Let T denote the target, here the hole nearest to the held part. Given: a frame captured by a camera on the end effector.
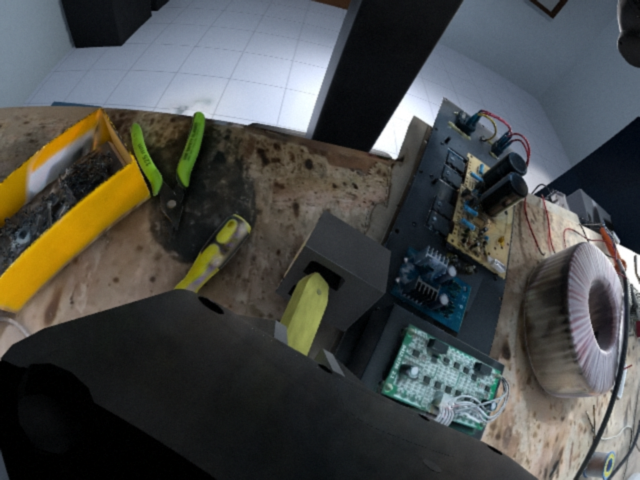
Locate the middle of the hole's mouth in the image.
(324, 275)

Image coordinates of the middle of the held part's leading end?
(318, 279)

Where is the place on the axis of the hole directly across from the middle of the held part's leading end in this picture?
(323, 278)

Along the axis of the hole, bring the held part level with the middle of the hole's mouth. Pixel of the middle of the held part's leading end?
(320, 276)

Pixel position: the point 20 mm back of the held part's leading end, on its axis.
(309, 301)

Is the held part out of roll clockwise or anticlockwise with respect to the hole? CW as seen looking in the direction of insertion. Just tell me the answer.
Clockwise

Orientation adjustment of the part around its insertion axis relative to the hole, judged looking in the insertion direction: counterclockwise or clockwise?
counterclockwise

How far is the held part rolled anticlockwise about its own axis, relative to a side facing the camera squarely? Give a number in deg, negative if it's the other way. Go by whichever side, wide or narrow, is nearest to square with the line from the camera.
-36

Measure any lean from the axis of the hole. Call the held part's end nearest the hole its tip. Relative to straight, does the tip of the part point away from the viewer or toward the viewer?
toward
